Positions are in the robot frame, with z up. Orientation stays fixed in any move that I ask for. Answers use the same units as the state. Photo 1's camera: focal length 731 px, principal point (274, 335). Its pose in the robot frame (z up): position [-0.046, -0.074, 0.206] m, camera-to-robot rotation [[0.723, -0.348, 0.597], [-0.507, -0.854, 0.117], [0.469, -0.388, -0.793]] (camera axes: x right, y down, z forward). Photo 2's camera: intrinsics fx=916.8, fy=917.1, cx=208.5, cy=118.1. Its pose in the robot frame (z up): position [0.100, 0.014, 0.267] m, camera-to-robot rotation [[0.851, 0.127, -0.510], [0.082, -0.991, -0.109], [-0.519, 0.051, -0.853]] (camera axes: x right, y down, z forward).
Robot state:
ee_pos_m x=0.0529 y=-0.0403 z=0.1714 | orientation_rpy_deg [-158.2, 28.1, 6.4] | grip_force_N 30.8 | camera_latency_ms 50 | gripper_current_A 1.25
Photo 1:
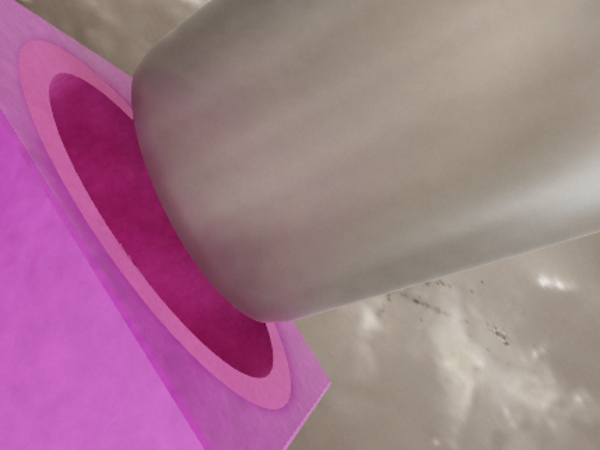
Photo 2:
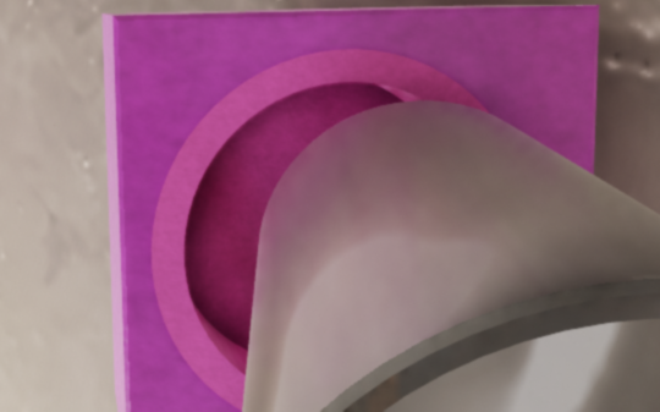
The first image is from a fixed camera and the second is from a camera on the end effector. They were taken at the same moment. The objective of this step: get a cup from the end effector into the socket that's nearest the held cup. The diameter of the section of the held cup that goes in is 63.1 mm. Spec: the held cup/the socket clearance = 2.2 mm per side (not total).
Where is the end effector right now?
x=0.0529 y=-0.0403 z=0.1714
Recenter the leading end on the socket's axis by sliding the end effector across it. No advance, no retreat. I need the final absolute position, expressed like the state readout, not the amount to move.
x=0.0457 y=-0.0443 z=0.1776
